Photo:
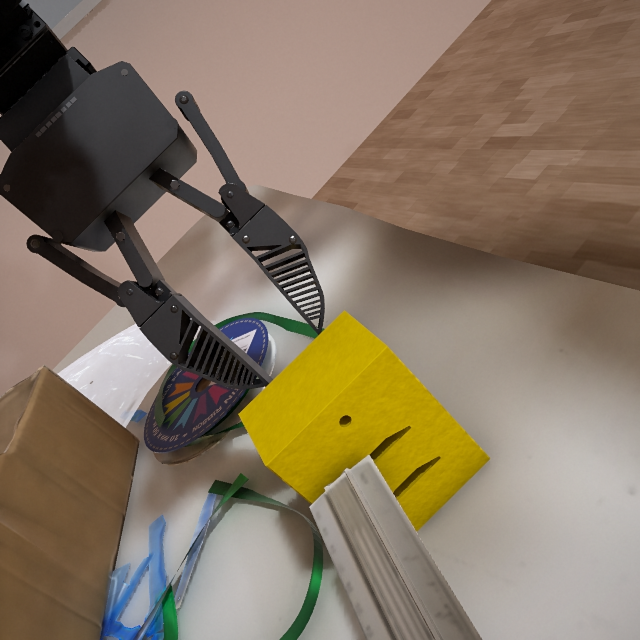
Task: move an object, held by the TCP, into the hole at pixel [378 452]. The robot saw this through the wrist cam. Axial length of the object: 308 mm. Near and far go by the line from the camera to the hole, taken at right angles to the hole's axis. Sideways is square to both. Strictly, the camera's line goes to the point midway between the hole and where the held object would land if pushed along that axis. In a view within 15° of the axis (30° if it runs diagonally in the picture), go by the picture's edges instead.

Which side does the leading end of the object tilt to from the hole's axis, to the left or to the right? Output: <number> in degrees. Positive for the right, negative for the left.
5

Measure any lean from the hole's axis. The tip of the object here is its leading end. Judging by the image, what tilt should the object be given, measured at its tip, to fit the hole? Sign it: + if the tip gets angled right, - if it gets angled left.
-5°

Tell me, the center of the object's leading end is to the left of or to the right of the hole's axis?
Left

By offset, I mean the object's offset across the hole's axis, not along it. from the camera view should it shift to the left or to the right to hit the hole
to the right

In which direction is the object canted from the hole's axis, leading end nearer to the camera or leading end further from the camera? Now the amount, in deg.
Nearer, 2°

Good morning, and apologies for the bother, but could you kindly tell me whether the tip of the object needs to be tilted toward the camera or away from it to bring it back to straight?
Away

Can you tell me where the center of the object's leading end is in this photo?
[337, 480]

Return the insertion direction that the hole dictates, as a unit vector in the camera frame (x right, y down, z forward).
[-0.33, -0.31, 0.89]

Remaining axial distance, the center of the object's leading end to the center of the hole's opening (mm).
6 mm

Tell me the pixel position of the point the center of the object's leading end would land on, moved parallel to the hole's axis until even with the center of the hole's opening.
[333, 472]

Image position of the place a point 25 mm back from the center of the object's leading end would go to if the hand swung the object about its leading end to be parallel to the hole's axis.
[362, 515]
